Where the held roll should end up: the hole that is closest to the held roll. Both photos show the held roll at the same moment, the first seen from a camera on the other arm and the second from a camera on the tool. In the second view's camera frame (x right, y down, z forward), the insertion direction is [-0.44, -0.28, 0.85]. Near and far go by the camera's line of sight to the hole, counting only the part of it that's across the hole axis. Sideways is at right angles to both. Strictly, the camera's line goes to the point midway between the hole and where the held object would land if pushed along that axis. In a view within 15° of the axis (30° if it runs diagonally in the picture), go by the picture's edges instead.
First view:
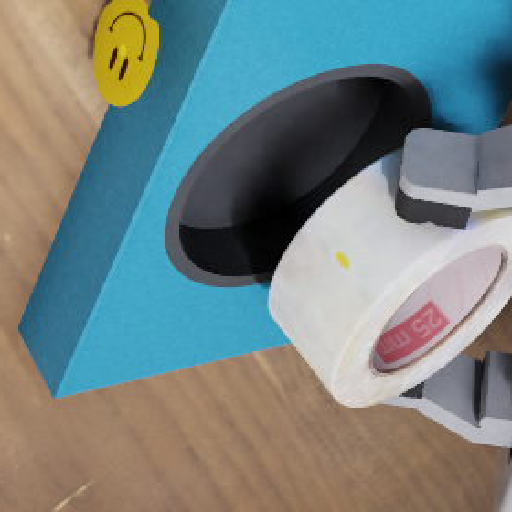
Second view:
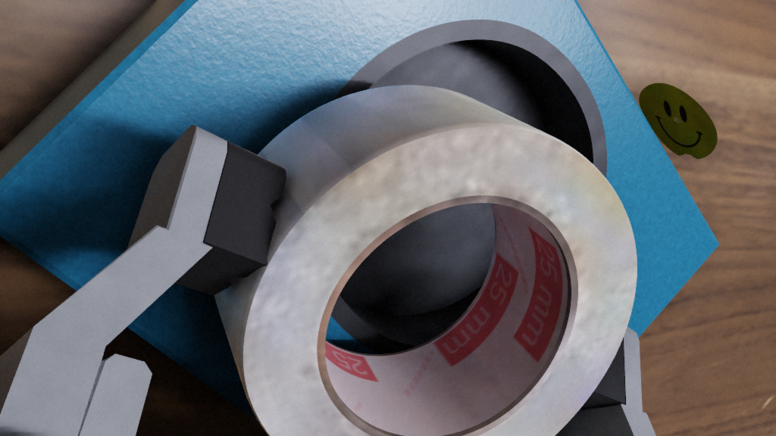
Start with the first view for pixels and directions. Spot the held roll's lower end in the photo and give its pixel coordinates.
(370, 233)

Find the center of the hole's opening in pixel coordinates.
(301, 180)

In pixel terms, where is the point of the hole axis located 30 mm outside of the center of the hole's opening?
(362, 266)

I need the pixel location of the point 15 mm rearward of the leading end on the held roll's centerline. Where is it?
(406, 274)

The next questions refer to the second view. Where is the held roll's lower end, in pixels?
(392, 253)

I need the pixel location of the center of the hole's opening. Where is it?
(466, 199)

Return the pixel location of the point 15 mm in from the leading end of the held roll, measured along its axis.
(422, 288)

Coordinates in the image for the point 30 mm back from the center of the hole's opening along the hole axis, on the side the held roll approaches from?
(554, 242)

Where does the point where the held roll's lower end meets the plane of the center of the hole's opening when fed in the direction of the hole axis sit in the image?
(367, 235)

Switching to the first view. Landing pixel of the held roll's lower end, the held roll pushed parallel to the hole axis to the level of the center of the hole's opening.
(349, 202)

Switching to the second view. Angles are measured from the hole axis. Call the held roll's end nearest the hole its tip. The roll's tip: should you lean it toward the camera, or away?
toward

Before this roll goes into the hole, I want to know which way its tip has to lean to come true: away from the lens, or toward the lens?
Toward the lens

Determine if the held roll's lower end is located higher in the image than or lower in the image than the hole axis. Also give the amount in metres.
0.0170 m lower

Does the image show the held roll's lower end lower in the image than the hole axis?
Yes

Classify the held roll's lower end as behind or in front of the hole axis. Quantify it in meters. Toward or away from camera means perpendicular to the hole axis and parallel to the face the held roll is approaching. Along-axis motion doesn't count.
0.0164 m in front

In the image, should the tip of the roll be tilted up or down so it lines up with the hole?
down

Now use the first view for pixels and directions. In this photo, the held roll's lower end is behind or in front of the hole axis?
Behind

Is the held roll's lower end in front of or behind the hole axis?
Behind

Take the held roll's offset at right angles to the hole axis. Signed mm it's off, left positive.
-6.5 mm

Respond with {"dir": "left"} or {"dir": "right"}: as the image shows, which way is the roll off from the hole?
{"dir": "right"}
